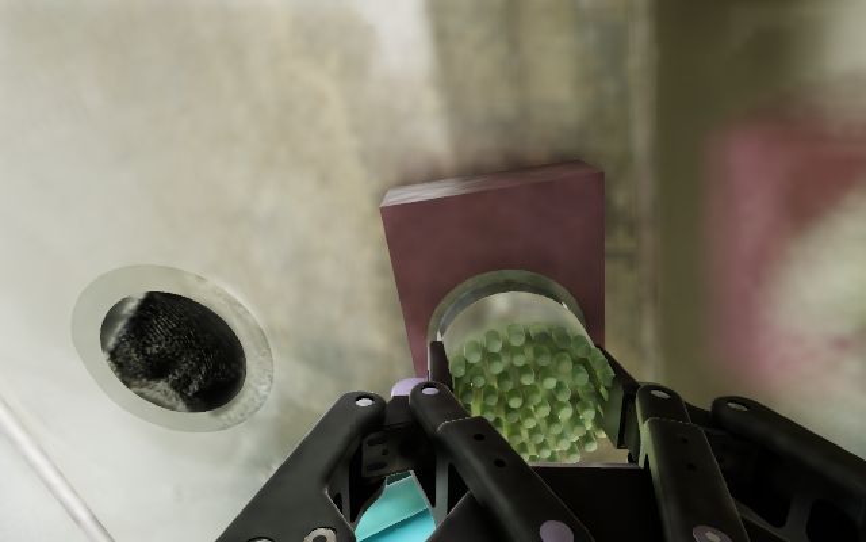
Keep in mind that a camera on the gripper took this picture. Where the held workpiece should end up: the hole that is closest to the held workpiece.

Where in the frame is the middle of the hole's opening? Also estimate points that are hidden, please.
(505, 342)
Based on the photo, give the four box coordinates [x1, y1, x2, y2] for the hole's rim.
[437, 279, 575, 397]
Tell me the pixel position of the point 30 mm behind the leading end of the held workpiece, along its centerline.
(524, 402)
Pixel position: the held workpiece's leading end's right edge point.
(580, 336)
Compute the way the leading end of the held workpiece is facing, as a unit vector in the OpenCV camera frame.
[0.00, -0.40, 0.92]
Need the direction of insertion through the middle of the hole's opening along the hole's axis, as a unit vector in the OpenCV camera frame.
[0.02, -0.40, 0.92]
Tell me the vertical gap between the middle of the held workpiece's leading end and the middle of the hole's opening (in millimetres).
16 mm
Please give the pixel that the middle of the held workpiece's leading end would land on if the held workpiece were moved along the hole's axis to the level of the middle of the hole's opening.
(505, 332)
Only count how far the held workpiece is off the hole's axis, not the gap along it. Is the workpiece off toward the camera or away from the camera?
toward the camera
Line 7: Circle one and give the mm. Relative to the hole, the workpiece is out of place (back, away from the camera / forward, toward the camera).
Forward, toward the camera, 5 mm
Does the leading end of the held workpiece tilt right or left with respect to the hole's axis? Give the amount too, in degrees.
Left, 1 deg
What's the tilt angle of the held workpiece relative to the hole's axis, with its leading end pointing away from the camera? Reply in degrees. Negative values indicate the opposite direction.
-1
